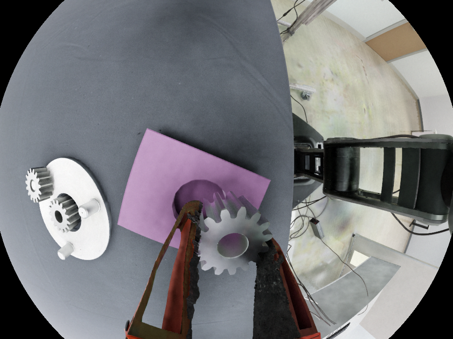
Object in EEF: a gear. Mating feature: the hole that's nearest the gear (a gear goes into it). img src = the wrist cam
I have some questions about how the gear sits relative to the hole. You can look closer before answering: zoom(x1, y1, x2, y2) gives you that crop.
zoom(130, 140, 290, 300)
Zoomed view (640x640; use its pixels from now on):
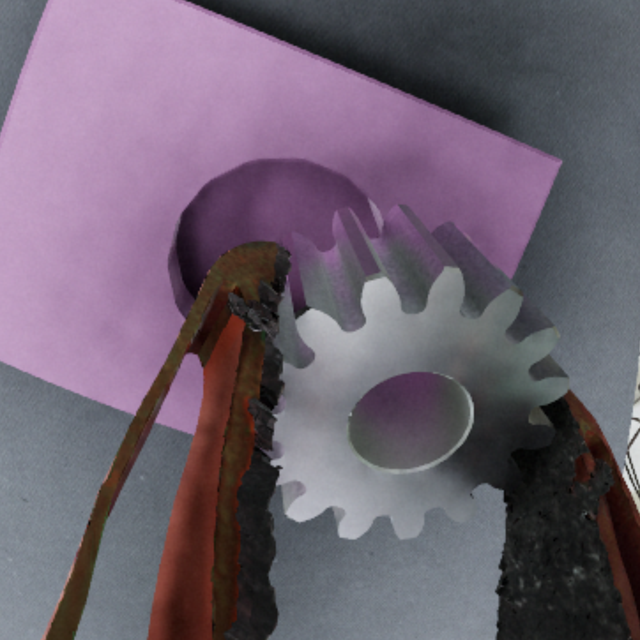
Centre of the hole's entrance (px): x=281, y=269
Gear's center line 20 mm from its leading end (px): x=402, y=403
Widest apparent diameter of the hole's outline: 224 px
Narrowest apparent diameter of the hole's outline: 212 px
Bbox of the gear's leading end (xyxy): [234, 203, 500, 438]
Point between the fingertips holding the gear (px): x=401, y=347
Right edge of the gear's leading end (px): x=500, y=290
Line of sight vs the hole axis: 18 degrees
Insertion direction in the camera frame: [-0.20, -0.08, 0.98]
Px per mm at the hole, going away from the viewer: 4.6
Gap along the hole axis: 35.9 mm
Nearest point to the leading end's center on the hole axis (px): x=293, y=341
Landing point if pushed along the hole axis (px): x=341, y=263
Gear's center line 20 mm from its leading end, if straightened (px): x=402, y=393

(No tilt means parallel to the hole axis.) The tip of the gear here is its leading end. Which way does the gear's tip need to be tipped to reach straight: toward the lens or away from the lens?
Away from the lens, by 5°.

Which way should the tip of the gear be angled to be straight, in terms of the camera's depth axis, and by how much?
Away from the camera, 5°
